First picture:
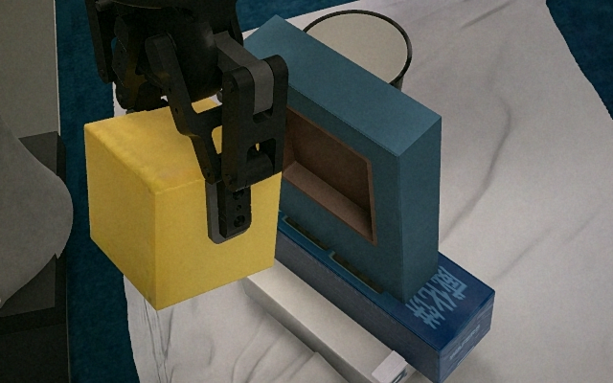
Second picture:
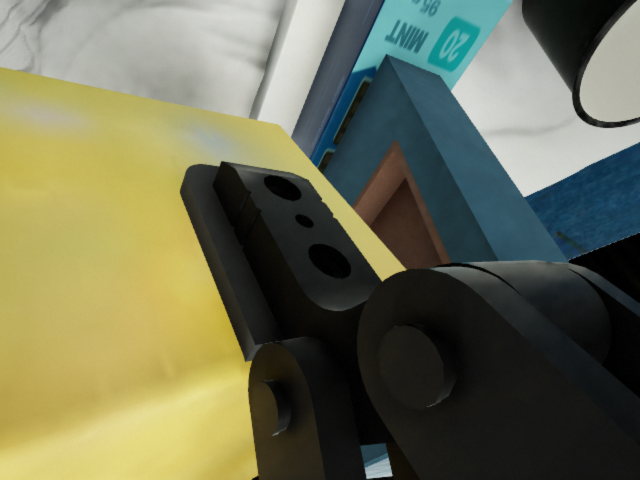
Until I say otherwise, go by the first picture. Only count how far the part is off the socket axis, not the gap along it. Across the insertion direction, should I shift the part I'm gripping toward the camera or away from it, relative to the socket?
I should shift it away from the camera.

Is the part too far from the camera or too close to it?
Too close to the camera, by 7.5 mm.

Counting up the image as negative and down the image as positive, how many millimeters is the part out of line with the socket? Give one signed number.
-23.6 mm

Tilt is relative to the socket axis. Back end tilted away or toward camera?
toward

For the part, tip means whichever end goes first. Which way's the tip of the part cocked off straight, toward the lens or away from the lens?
Away

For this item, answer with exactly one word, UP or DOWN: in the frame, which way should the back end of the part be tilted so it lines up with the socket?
DOWN

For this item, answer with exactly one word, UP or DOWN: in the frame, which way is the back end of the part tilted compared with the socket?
UP

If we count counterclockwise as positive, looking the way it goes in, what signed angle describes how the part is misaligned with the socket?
9°

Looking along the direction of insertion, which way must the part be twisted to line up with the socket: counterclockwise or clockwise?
clockwise
